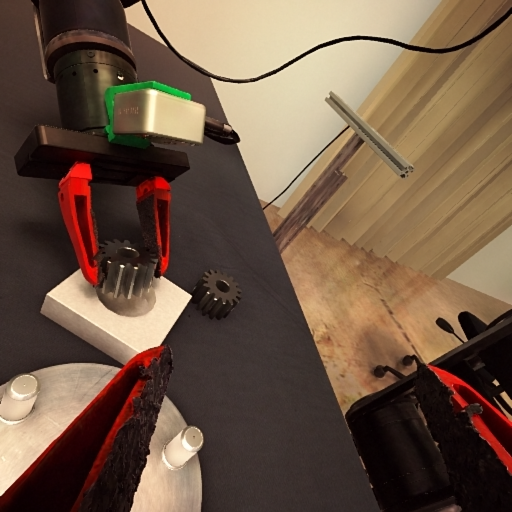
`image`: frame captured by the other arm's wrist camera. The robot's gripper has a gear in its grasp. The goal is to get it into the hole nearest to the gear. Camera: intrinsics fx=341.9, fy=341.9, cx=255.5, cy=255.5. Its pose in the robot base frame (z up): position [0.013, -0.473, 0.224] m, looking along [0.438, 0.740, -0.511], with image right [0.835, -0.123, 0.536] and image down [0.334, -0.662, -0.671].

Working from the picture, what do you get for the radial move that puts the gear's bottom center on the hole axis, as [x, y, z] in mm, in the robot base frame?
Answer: [7.3, -0.9, 0.0]
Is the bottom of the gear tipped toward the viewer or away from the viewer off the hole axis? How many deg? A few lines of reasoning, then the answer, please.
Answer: Bottom at [121, 282]
20 mm back along its center line: [126, 259]
If it were straight, that would be at [130, 264]
The difference has a component of 4.5 px away from the viewer
At about 0.97 px/mm, that's 4.5 / 0.97 = 4.6 mm
Its upper end leans asin(4.6 / 20) = 13° that way, so its bottom points toward the viewer
=> Toward, 13°
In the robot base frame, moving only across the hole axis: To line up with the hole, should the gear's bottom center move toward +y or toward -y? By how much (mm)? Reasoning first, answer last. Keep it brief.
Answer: Move to the right ≈ 7.3 mm, along [0.98, -0.20, 0.00]
Move away from the viewer ≈ 0.6 mm, along [0.20, 0.98, 0.00]
y: 7.3 × -0.2 + 0.6 × 0.98 = -0.9 mm
=> -y, 0.9 mm
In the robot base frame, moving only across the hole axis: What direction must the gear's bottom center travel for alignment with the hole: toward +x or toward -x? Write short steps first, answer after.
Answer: Move to the right ≈ 7.3 mm, along [0.98, -0.20, 0.00]
Move away from the viewer ≈ 0.6 mm, along [0.20, 0.98, 0.00]
x: 7.3 × 0.98 + 0.6 × 0.2 = 7.3 mm
=> +x
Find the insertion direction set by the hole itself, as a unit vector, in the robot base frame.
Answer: [0.00, 0.00, -1.00]
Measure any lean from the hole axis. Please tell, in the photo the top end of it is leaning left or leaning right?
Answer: left
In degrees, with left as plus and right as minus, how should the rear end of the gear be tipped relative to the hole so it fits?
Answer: -13°
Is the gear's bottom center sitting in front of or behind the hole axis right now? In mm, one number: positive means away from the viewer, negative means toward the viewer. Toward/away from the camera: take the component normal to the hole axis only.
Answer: -0.6
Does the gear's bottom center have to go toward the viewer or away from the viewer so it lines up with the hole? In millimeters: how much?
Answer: Away, 0.6 mm
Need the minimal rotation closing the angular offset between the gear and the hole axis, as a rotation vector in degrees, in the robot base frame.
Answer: [16, 10, 0]
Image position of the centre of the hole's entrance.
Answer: [127, 292]
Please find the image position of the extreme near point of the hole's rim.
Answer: [116, 314]
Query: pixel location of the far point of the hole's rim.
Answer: [137, 273]
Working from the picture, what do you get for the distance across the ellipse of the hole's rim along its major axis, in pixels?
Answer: 62 px
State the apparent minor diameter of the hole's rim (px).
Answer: 45 px
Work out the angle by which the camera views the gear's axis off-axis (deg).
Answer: 59°
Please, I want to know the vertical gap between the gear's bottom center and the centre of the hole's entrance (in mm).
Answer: 7.4 mm
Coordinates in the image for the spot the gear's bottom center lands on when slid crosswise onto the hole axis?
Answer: [130, 286]
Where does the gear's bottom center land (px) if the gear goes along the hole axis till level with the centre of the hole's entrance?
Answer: [117, 288]
